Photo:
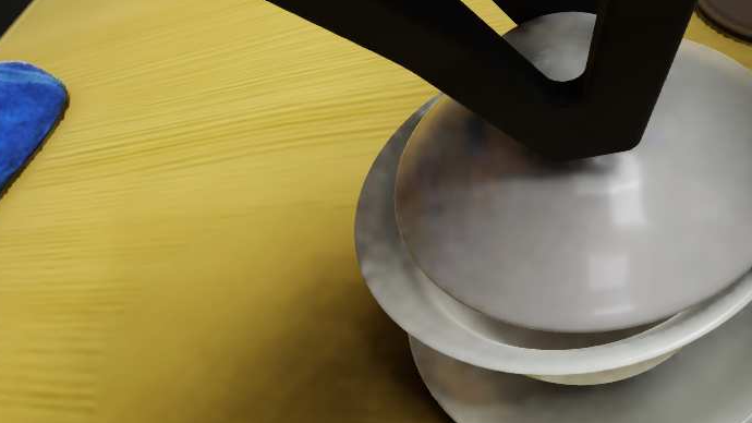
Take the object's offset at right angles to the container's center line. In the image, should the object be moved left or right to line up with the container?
Left
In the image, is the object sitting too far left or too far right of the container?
Right
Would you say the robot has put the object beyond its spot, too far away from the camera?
No
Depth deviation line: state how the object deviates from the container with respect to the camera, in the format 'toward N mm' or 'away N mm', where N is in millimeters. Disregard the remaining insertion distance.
toward 1.1 mm
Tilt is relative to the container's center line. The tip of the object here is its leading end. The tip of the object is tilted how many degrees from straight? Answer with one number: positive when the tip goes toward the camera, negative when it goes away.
-3°
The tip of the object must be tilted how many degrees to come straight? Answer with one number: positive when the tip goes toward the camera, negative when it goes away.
+3°
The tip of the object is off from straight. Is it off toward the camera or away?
away
